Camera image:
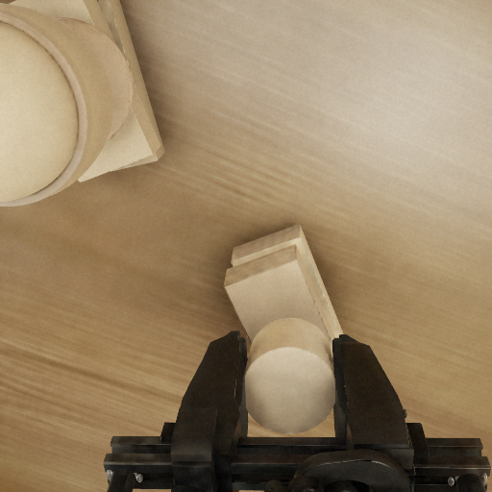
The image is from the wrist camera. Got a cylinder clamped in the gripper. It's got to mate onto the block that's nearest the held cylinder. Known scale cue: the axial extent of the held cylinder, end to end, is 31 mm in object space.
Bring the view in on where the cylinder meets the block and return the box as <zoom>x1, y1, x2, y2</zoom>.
<zoom>110, 180, 410, 480</zoom>
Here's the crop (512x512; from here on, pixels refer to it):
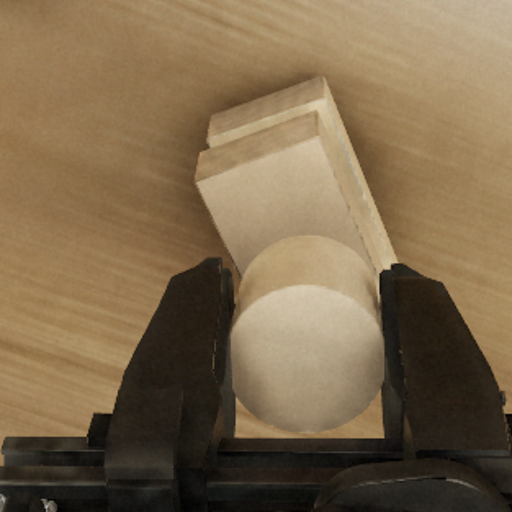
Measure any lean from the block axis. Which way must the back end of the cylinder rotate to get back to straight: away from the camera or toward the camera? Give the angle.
Away from the camera, 14°
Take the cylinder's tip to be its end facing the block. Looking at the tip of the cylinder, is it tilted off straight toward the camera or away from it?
Away
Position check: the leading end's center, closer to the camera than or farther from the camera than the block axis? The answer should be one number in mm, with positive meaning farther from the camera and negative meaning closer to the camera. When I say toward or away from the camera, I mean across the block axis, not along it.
-3.0
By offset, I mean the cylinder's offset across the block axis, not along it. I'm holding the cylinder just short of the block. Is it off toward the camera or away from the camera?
It's off toward the camera.
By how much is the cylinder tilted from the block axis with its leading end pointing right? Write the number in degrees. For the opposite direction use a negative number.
+1
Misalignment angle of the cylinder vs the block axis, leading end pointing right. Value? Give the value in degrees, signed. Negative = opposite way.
+1
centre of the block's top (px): (305, 269)
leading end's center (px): (307, 299)
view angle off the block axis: 32°
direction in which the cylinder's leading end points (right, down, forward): [0.08, -0.16, 0.98]
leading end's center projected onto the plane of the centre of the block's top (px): (306, 258)
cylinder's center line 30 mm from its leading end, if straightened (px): (309, 392)
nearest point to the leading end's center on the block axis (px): (306, 311)
